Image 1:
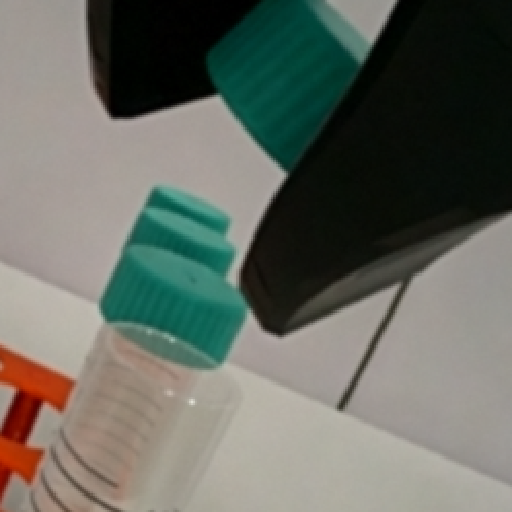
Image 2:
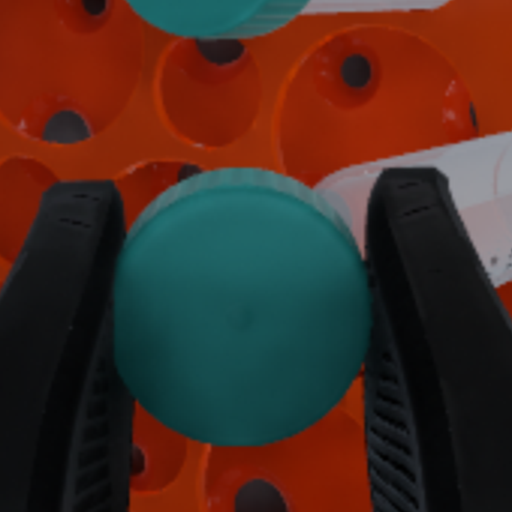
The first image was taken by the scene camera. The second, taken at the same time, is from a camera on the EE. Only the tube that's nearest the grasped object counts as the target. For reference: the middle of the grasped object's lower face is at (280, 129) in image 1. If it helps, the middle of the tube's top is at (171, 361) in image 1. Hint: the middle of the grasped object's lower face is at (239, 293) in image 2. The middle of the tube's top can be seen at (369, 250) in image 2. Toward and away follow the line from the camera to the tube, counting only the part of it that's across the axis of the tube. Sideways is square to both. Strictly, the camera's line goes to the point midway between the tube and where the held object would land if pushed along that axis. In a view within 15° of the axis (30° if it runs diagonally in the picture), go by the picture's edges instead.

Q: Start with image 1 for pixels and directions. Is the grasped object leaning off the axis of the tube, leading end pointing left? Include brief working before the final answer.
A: Leading end at (280, 129)
10 mm back along its center line: (363, 59)
If it were straight, that would be at (326, 34)
The difference has a component of 43.6 px right
At about 10.8 px/mm, that's 43.6 / 10.8 = 4.0 mm
Its back end leans asin(4.0 / 10) = 24° that way, so its leading end points left
So: yes
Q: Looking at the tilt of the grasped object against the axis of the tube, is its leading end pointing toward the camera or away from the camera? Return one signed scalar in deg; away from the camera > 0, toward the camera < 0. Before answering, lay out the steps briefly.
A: If it were straight, the grasped object would be seen about 89° from end-on
It's seen about 77° from end-on
Its back end leans 89 - 77 = 12° toward the camera, so its leading end points away from the camera
So: 12
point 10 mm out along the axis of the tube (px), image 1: (209, 281)
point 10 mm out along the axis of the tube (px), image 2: (326, 264)
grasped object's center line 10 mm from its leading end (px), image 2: (239, 316)
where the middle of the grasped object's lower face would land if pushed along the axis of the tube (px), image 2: (368, 249)
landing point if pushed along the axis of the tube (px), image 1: (170, 361)
